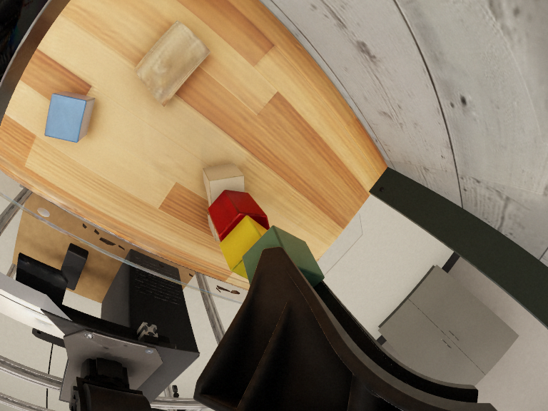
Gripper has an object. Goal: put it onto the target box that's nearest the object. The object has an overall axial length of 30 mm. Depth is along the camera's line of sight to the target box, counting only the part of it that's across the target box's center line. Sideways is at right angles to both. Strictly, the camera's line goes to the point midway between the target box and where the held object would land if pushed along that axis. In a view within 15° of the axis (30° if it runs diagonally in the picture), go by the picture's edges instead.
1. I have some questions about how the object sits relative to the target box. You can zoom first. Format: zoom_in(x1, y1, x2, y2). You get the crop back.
zoom_in(200, 160, 340, 300)
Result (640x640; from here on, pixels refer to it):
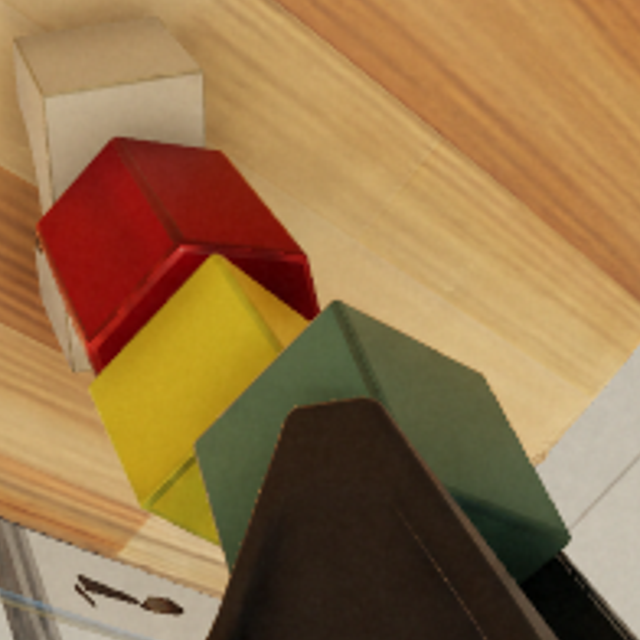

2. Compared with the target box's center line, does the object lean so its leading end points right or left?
Right

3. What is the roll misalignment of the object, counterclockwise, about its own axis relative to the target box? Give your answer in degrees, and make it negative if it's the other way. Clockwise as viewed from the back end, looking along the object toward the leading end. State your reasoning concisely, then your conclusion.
Across its leading end, its midline runs from (271, 474) to (414, 334)
Matched to the target box, that would run from (259, 468) to (425, 341)
So it's rolled about 9° counterclockwise
So: 9

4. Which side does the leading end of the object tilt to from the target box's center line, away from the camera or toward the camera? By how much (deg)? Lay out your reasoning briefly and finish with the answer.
Leading end at (340, 407)
10 mm back along its center line: (363, 463)
If it were straight, that would be at (373, 453)
The difference has a component of 3.1 px away from the camera
At about 5.24 px/mm, that's 3.1 / 5.24 = 0.6 mm
Its back end leans asin(0.6 / 10) = 3° that way, so its leading end points toward the camera
So: Toward, 3°

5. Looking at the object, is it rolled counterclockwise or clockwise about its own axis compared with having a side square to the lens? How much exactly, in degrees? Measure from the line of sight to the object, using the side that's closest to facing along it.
Counterclockwise, 32°

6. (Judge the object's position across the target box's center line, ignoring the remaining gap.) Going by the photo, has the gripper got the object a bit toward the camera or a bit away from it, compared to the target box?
A bit toward the camera, 10.0 mm.

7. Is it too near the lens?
Yes

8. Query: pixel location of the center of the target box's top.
(280, 476)

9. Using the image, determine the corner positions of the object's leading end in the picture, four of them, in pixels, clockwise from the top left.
(333, 292), (485, 371), (345, 501), (187, 442)

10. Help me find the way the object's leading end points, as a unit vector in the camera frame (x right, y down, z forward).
[-0.29, -0.58, 0.76]

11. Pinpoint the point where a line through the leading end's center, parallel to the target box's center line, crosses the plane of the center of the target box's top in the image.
(326, 387)
